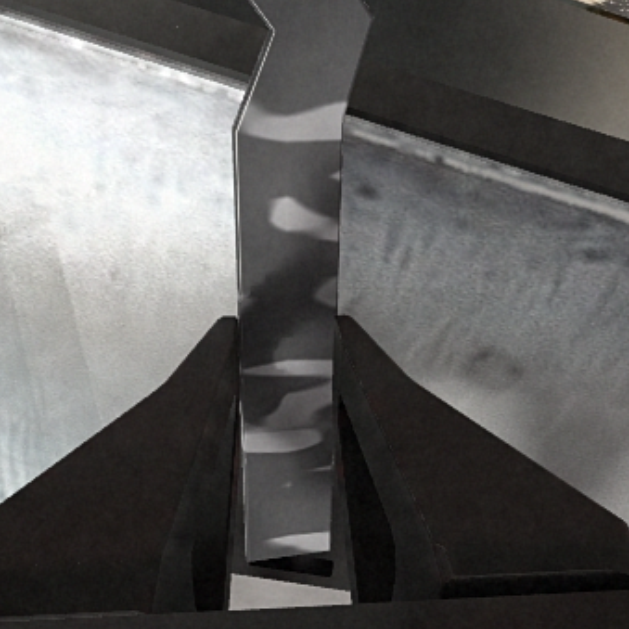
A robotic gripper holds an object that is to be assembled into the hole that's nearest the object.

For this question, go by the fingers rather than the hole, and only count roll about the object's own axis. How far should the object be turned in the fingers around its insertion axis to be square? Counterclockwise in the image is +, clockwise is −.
-7°
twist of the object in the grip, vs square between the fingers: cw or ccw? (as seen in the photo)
ccw
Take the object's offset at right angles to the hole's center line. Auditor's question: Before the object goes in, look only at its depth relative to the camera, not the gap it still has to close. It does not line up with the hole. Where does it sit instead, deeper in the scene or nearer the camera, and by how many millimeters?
Deeper in the scene, 1.7 mm
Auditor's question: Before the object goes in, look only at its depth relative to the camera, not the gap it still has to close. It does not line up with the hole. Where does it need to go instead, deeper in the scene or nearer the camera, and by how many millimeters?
Nearer the camera, 1.7 mm
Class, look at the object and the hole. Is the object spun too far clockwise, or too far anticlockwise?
anticlockwise
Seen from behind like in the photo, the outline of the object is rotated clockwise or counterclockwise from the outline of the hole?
counterclockwise
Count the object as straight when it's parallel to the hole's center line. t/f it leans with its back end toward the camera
false
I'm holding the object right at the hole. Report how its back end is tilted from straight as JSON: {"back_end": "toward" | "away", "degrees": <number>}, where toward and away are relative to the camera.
{"back_end": "away", "degrees": 10}
